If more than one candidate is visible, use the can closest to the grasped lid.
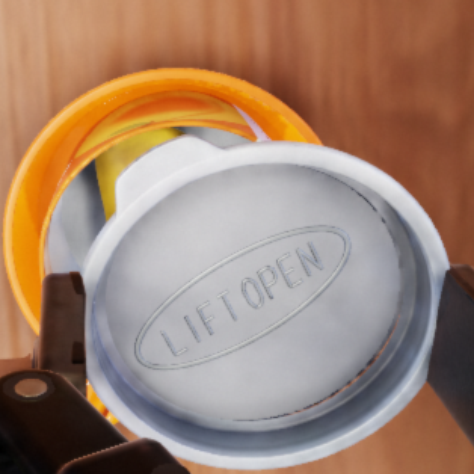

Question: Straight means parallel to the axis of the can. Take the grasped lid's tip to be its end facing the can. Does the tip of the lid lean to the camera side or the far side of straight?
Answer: It leans to the camera side, by 11°.
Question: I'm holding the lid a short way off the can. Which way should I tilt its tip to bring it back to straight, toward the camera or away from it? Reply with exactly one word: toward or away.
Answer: away
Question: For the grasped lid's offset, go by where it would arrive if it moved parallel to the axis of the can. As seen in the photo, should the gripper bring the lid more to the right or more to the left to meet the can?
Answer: It should bring it more to the left.
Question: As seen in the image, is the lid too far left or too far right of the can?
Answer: Too far right
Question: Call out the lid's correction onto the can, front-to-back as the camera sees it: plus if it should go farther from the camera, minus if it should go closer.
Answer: +1.3 mm
